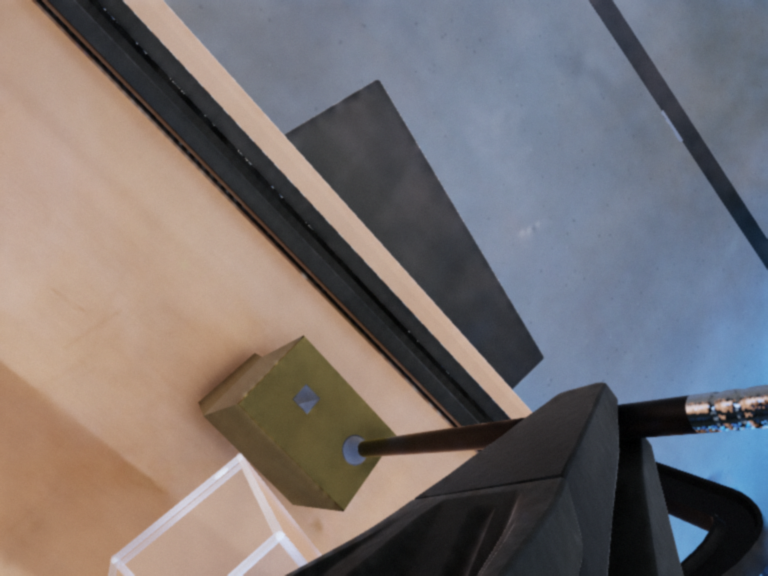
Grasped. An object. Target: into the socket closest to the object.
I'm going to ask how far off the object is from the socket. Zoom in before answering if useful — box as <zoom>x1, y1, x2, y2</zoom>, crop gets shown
<zoom>290, 400, 400, 510</zoom>
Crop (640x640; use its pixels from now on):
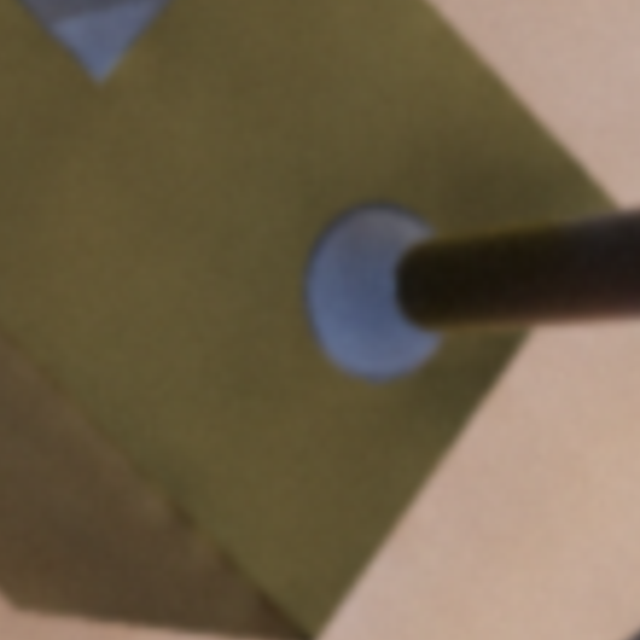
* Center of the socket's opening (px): (379, 291)
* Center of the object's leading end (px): (422, 286)
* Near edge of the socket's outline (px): (309, 296)
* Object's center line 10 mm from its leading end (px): (520, 276)
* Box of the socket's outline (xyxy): [309, 209, 447, 373]
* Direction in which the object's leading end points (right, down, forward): [-0.53, 0.30, 0.79]
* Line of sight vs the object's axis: 30°
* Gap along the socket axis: 7.8 mm
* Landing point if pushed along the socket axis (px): (353, 291)
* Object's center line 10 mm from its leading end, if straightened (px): (518, 279)

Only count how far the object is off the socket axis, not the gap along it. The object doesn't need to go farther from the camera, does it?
Yes, it does.

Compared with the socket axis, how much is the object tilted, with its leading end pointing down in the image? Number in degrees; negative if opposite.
1

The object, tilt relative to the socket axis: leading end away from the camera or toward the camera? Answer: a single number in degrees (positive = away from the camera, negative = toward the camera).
-1
